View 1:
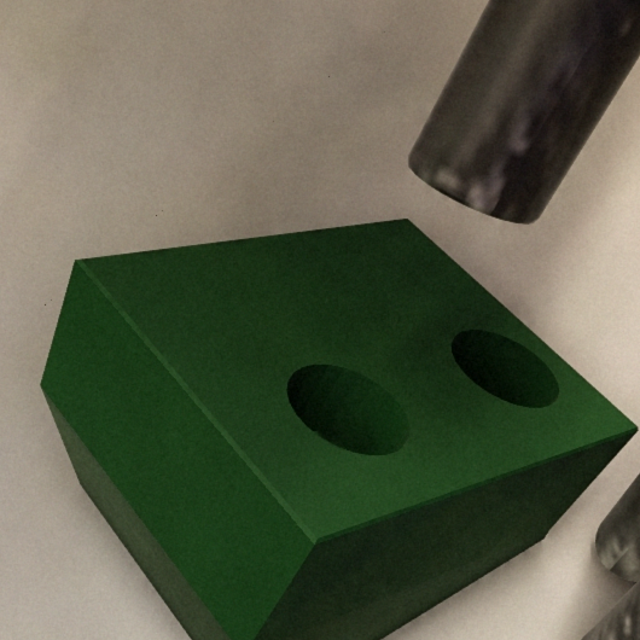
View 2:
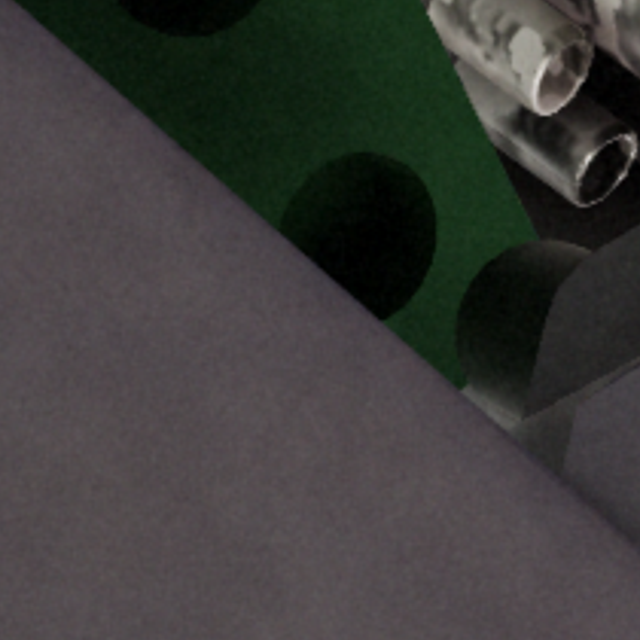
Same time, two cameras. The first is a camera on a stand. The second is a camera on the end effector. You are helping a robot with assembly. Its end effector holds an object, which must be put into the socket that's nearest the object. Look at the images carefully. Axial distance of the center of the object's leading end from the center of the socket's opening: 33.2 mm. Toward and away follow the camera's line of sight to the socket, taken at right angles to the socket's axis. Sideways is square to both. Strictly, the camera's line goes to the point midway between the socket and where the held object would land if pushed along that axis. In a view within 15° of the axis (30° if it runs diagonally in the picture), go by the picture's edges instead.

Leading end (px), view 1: [469, 193]
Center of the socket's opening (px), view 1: [348, 408]
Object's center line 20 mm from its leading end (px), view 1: [572, 10]
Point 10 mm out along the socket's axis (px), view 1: [381, 352]
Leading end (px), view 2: [535, 326]
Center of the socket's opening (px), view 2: [358, 241]
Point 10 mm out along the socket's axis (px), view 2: [408, 263]
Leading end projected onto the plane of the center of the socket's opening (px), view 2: [355, 246]
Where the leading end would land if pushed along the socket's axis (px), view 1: [345, 406]
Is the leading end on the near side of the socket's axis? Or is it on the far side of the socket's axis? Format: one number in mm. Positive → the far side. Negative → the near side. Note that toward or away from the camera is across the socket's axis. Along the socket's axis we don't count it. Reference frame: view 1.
0.0
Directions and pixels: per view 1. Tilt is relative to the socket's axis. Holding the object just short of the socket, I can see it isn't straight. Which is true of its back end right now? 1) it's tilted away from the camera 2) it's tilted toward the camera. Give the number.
1
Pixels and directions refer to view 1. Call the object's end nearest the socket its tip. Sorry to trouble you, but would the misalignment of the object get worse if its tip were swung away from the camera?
No
